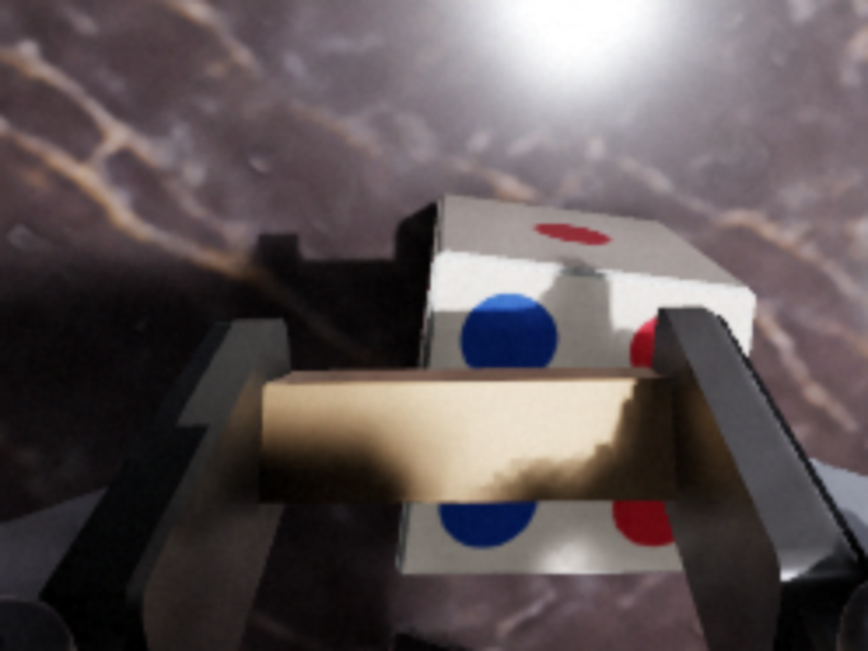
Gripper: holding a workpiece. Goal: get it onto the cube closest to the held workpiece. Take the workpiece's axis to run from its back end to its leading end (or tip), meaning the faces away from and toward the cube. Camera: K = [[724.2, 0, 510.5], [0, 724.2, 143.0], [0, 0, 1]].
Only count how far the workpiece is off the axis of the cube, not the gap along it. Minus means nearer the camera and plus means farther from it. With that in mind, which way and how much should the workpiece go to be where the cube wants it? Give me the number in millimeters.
+18 mm
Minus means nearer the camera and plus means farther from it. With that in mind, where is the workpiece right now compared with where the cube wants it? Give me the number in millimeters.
-18 mm
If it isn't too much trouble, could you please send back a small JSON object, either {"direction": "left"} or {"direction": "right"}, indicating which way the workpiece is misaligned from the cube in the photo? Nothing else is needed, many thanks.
{"direction": "left"}
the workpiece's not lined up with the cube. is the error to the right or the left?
to the left
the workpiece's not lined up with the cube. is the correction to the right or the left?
to the right
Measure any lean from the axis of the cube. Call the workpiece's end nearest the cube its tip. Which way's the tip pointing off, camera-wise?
Away from the camera.
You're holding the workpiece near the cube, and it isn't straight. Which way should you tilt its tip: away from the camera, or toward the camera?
toward
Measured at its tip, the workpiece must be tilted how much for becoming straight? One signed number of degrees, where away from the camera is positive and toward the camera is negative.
-18°
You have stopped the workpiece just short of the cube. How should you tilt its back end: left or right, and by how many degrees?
Left, 4°
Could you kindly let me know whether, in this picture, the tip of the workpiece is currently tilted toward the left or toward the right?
The tip is tilted toward the left.
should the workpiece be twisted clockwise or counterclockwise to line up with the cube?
clockwise
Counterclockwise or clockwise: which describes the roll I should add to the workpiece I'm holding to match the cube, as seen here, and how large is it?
Clockwise, 3°.
